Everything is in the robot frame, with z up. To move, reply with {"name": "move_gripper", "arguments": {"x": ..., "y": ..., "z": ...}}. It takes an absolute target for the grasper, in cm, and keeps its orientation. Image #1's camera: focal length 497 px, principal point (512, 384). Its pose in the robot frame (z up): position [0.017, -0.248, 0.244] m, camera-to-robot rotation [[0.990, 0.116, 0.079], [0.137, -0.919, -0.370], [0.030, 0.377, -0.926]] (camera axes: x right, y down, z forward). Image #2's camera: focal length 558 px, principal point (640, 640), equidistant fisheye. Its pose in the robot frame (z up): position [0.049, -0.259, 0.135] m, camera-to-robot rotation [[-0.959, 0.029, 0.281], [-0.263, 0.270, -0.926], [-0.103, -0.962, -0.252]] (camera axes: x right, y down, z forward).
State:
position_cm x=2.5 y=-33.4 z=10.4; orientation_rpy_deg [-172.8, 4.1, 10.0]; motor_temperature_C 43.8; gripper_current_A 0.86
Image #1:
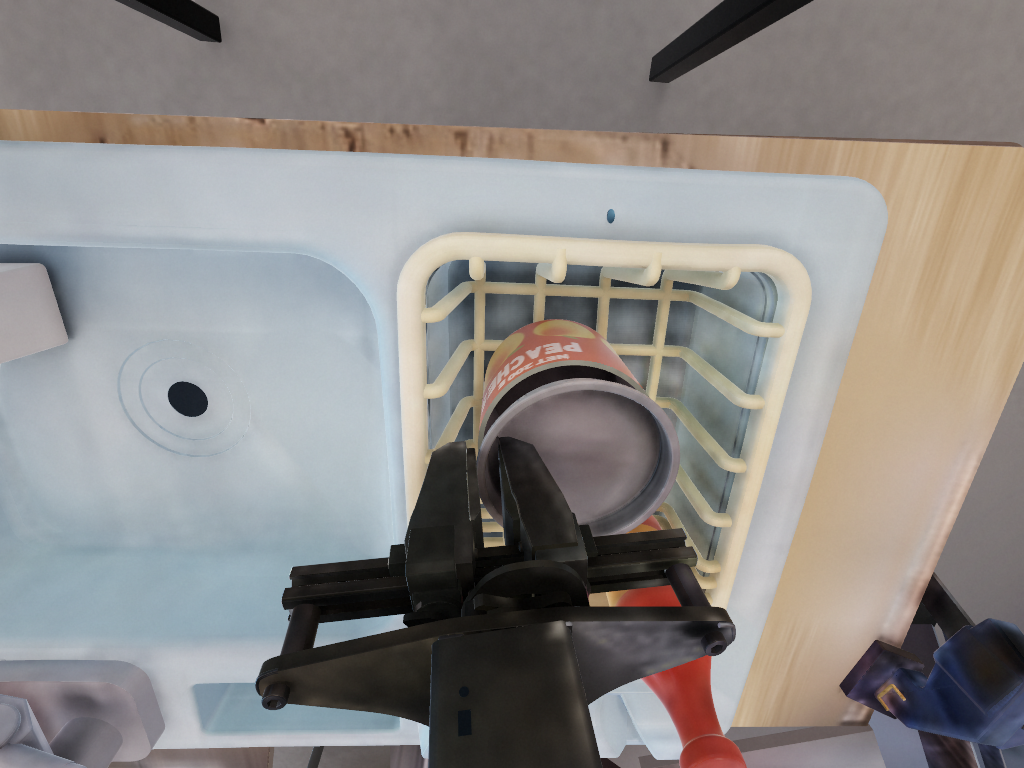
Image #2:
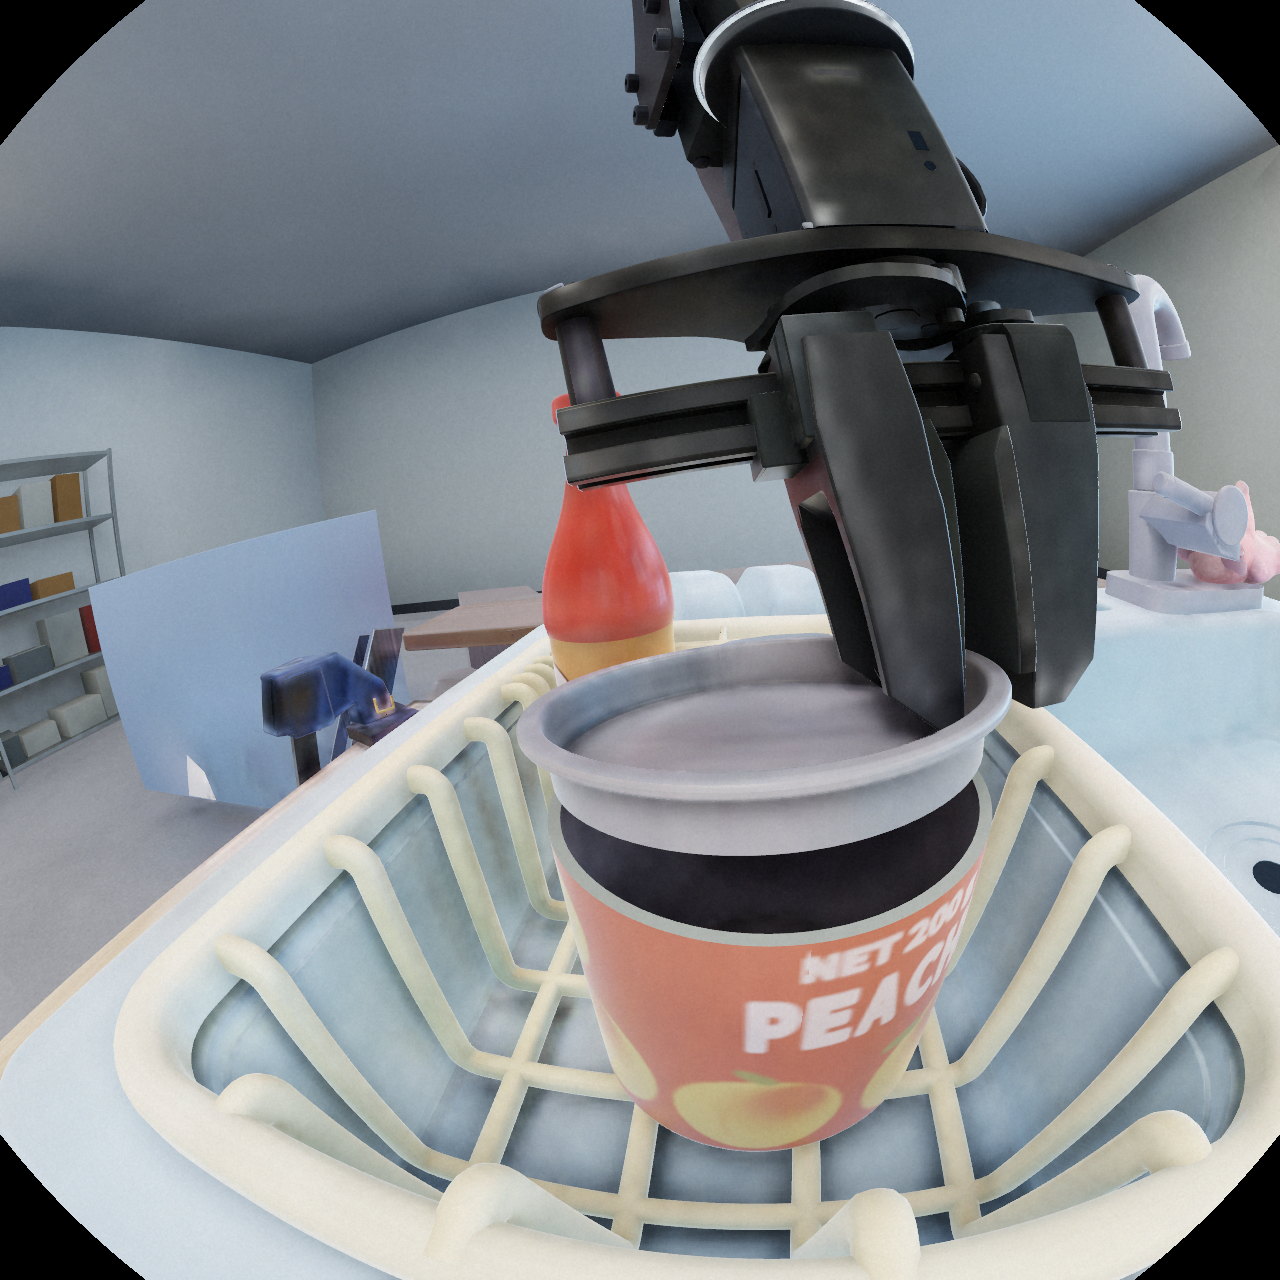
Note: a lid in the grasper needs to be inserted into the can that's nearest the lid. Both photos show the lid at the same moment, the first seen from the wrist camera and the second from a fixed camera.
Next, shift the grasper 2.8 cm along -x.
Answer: {"name": "move_gripper", "arguments": {"x": -0.3, "y": -33.4, "z": 10.4}}

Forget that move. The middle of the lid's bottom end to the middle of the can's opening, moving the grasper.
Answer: {"name": "move_gripper", "arguments": {"x": 2.5, "y": -33.4, "z": 9.7}}
